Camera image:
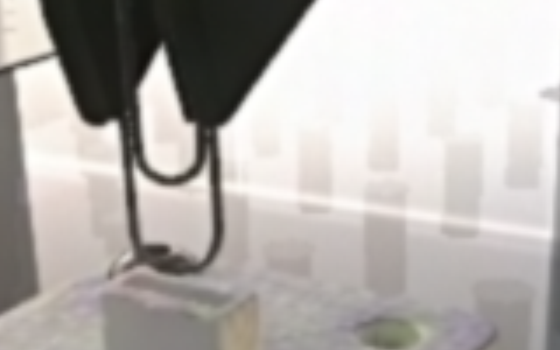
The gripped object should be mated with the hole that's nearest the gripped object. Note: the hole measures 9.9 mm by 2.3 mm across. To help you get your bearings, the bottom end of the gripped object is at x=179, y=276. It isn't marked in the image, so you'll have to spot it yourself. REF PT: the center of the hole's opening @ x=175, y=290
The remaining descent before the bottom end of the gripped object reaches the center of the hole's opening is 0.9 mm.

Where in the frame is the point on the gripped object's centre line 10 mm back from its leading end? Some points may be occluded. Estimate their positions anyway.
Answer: x=170, y=159
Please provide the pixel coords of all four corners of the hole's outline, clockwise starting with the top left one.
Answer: x=120, y=283, x=137, y=274, x=234, y=296, x=217, y=307
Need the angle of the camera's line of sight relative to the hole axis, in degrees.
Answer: 66
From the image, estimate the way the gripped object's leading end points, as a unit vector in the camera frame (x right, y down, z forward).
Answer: [0.11, 0.93, 0.35]
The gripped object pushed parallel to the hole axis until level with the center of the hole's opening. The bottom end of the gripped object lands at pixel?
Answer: x=179, y=286
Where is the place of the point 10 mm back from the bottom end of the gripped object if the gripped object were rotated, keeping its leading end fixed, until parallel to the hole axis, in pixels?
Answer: x=171, y=159
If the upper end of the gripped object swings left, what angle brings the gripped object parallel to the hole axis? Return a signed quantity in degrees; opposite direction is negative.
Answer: 0
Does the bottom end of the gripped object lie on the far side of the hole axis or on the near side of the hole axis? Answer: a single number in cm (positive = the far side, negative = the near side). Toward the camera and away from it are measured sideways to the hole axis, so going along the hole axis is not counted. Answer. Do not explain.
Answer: +0.06
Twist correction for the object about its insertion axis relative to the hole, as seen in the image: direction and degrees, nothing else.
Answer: clockwise 30°
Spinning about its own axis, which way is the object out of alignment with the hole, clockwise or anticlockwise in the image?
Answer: It's out anticlockwise.
